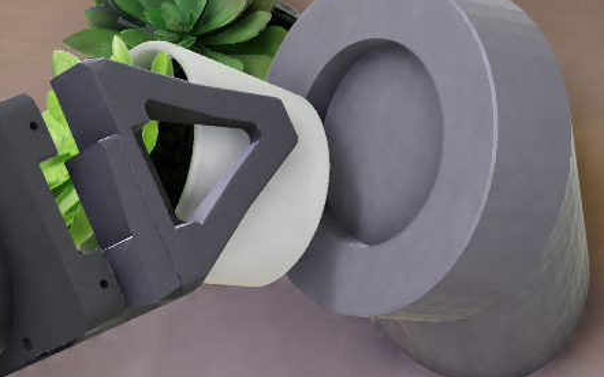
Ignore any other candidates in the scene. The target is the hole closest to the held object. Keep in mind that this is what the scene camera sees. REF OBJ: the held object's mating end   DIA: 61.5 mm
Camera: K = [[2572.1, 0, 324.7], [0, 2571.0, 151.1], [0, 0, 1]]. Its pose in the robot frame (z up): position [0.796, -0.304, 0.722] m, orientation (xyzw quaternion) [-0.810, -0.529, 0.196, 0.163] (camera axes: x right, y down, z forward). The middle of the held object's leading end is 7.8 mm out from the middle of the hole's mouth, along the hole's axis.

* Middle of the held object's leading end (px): [274, 190]
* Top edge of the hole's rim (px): [380, 38]
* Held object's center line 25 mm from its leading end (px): [205, 174]
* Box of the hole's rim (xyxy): [295, 38, 443, 246]
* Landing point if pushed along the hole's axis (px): [293, 192]
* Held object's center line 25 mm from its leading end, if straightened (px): [212, 183]
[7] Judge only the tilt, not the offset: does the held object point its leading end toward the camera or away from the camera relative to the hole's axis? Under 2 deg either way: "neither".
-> Toward
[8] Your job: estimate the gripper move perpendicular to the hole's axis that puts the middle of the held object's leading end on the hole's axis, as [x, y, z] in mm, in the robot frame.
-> [6.3, 25.1, 22.4]
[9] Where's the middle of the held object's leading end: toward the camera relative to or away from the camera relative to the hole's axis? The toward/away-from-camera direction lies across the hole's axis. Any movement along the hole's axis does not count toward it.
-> Away
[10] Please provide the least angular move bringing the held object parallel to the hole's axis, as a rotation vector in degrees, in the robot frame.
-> [-3, 8, 7]
